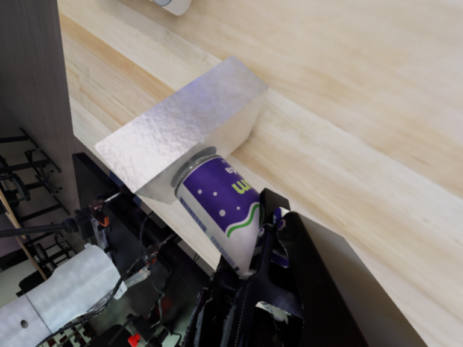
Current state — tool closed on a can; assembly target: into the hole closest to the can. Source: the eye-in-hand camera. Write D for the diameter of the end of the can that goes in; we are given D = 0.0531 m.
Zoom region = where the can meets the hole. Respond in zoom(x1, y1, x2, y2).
zoom(90, 60, 300, 270)
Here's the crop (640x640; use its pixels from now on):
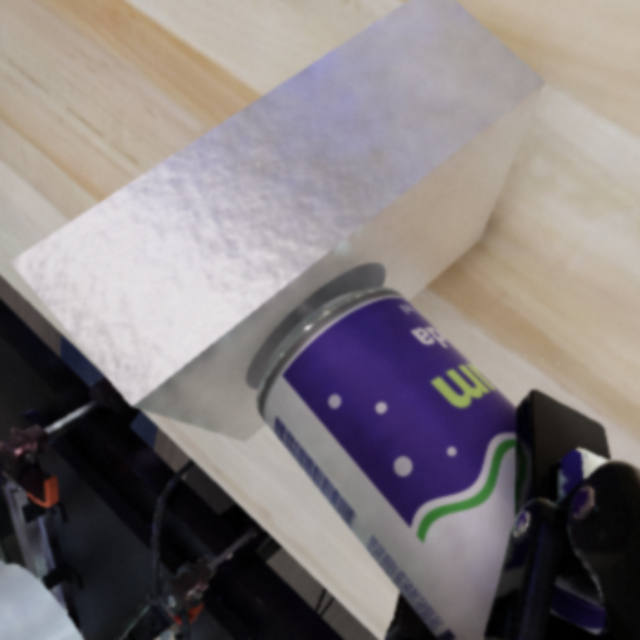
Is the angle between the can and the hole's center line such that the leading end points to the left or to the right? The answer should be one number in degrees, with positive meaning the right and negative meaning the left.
0.7
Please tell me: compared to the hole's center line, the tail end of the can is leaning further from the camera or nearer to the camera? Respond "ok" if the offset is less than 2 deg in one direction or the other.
Nearer
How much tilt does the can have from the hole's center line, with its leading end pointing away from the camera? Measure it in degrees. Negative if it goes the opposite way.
10.6
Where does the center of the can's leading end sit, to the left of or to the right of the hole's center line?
Left
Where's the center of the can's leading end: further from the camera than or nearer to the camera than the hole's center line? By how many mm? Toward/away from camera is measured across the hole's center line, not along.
3.7 mm nearer
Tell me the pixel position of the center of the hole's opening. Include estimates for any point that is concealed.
[320, 328]
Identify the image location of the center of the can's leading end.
[327, 346]
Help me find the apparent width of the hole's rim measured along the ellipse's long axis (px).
181
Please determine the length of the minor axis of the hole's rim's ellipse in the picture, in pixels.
54
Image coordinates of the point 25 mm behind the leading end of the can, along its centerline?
[381, 407]
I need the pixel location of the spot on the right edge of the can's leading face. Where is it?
[384, 295]
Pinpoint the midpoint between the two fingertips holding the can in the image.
[499, 469]
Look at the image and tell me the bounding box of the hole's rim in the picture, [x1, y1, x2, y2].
[246, 262, 385, 389]
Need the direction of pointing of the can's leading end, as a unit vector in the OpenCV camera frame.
[-0.67, -0.67, 0.30]
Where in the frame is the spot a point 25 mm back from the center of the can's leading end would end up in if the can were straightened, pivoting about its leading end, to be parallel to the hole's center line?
[384, 408]
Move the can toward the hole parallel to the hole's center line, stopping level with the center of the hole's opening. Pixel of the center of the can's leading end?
[312, 330]
